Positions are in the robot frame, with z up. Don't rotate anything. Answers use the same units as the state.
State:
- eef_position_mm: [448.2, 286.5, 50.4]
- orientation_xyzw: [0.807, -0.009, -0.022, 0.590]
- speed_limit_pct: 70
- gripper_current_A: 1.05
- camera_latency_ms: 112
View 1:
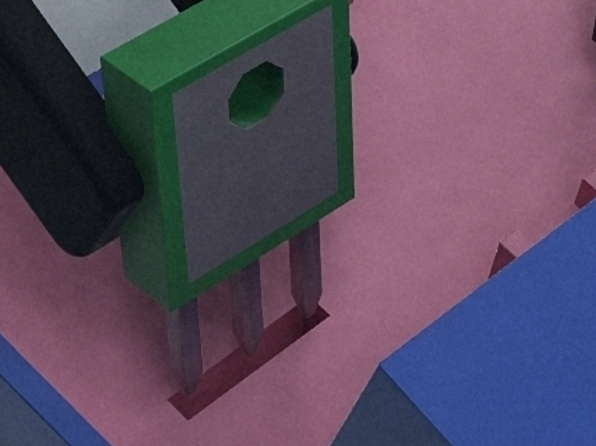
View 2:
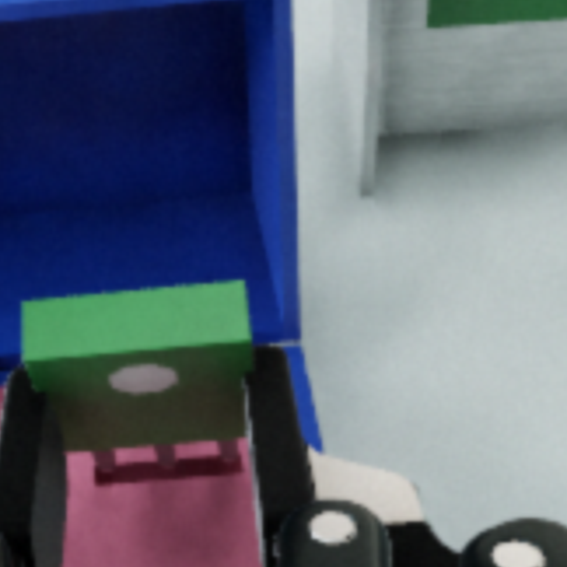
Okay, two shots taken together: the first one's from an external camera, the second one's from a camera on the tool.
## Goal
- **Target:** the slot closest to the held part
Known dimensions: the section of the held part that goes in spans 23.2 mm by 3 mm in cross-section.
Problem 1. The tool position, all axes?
[448.2, 286.5, 50.4]
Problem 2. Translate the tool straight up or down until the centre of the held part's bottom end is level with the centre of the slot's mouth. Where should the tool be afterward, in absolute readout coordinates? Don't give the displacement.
[448.2, 286.5, 49.0]
